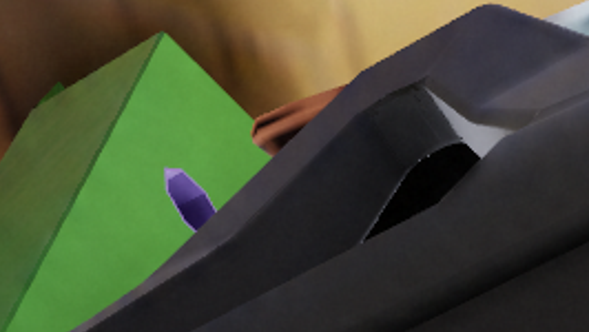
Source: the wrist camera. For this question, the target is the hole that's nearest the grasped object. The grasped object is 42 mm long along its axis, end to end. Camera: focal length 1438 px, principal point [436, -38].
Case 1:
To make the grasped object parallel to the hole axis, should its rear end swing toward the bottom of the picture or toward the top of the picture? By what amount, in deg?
4.9° up
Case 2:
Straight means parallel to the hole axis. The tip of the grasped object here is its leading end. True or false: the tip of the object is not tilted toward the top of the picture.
False
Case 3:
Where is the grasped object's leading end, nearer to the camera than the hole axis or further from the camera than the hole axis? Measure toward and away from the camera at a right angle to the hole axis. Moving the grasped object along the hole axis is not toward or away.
nearer
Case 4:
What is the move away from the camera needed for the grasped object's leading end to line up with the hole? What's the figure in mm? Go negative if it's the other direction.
7.8
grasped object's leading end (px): [264, 157]
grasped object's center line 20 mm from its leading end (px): [438, 89]
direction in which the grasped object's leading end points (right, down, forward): [-0.80, 0.35, 0.49]
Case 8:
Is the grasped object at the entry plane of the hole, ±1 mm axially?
no
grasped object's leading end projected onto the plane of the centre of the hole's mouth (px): [141, 221]
